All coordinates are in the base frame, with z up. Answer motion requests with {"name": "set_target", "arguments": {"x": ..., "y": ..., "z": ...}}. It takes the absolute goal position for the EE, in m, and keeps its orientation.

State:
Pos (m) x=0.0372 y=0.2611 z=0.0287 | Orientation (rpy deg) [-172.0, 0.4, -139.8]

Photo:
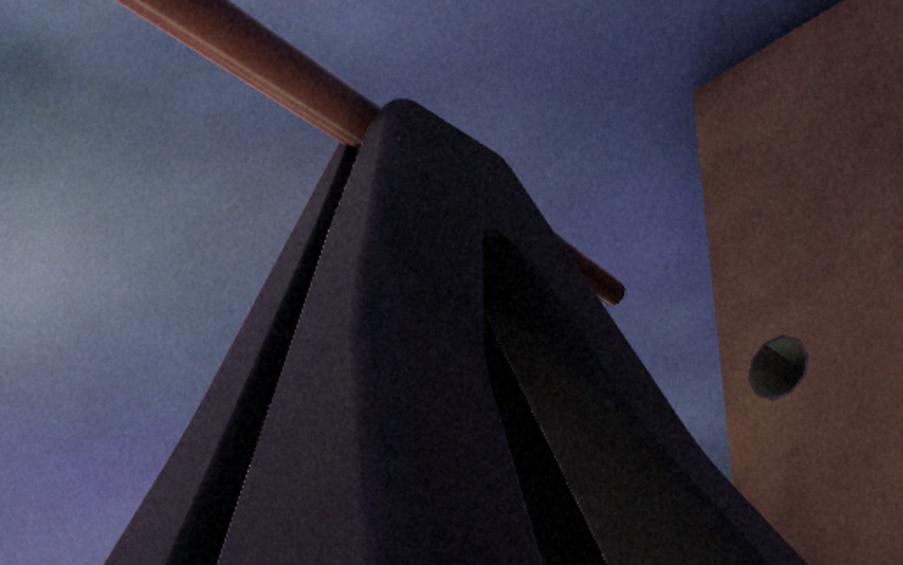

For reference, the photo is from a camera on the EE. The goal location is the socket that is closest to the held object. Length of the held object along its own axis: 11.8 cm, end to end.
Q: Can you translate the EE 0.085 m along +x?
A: {"name": "set_target", "arguments": {"x": 0.1222, "y": 0.2611, "z": 0.0287}}
